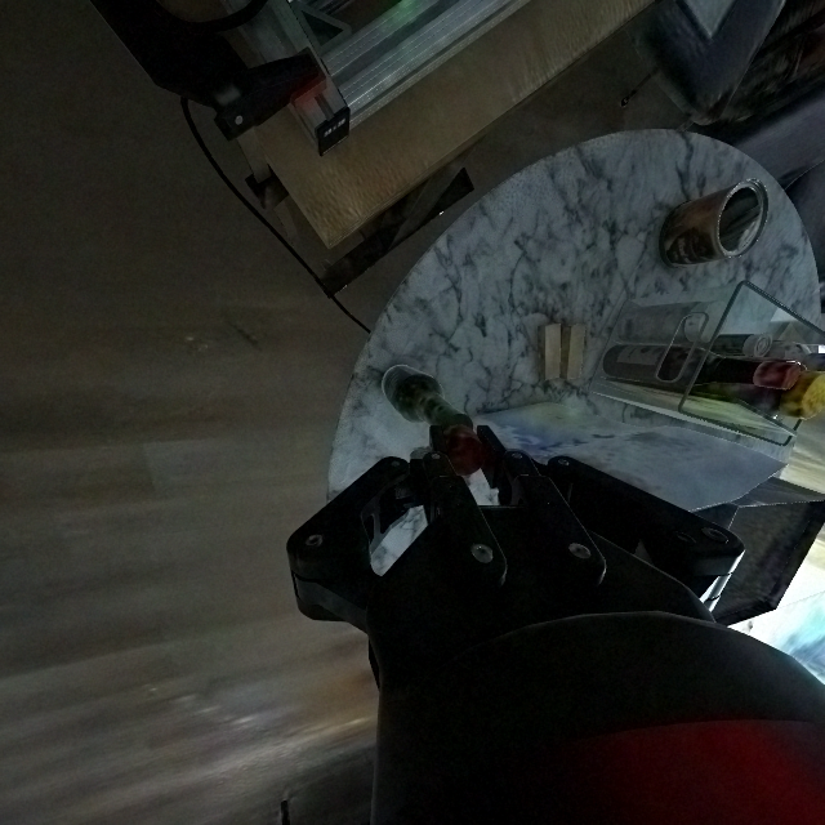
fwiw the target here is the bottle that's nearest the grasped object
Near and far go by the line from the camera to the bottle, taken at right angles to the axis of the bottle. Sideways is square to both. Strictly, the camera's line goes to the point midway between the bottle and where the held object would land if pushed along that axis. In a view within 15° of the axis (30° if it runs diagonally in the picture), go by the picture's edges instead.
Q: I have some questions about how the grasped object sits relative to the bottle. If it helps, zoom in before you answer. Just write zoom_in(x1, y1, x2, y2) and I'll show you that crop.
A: zoom_in(380, 380, 510, 510)
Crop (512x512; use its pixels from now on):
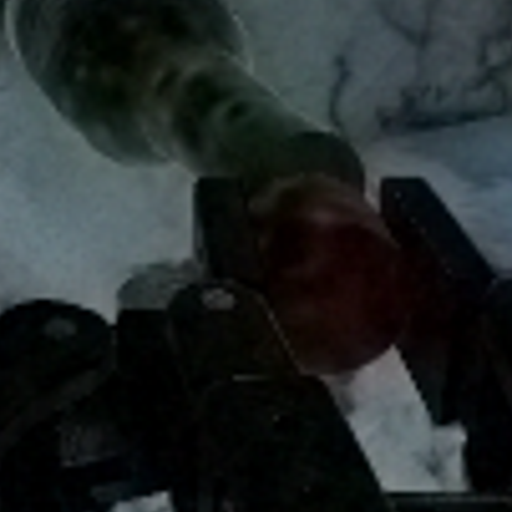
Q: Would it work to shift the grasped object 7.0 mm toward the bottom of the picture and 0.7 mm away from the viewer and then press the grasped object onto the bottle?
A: No. That move goes the wrong way. Swing the grasped object's tail end 12° toward the top of the picture and 8° away from the viewer, pivoting on its leading end. Shift the grasped object 7.0 mm toward the top of the picture and 0.7 mm away from the viewer. Then push it straight on.
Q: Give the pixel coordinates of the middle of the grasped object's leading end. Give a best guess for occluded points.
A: (305, 246)
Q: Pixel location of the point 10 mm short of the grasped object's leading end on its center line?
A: (317, 276)
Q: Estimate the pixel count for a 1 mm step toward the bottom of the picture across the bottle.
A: 6.0
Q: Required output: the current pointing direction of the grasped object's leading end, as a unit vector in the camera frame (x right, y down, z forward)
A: [-0.02, -0.34, 0.94]
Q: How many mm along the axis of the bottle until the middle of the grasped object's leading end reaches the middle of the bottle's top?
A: 11.1 mm
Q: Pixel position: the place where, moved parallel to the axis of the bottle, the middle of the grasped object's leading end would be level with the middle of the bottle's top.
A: (278, 221)
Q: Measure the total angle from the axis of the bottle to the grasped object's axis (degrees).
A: 14°
